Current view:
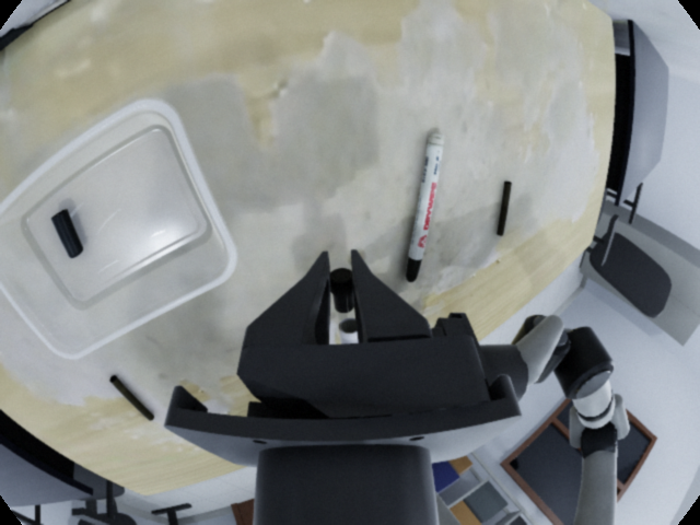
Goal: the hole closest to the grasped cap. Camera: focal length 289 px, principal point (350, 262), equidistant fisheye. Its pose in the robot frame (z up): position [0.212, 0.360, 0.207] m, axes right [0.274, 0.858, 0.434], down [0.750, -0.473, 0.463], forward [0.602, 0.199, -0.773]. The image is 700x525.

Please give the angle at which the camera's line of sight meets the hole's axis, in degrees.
44.6°
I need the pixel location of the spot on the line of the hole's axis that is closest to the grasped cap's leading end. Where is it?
(347, 306)
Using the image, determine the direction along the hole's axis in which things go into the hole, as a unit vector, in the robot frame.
[0.97, -0.23, 0.00]
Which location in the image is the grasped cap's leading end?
(344, 306)
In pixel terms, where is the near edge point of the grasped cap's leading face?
(345, 313)
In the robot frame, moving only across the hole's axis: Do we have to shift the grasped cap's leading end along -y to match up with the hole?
no
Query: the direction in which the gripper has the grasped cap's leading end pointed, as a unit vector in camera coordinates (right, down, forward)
[0.06, 0.80, 0.59]
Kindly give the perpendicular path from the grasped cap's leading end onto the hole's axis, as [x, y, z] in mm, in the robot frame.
[0.5, 1.9, 0.6]
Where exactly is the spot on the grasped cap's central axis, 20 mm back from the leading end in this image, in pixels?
(341, 280)
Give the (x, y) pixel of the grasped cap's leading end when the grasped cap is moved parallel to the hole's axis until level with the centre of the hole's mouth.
(346, 326)
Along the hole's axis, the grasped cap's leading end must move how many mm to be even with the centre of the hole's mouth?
16 mm
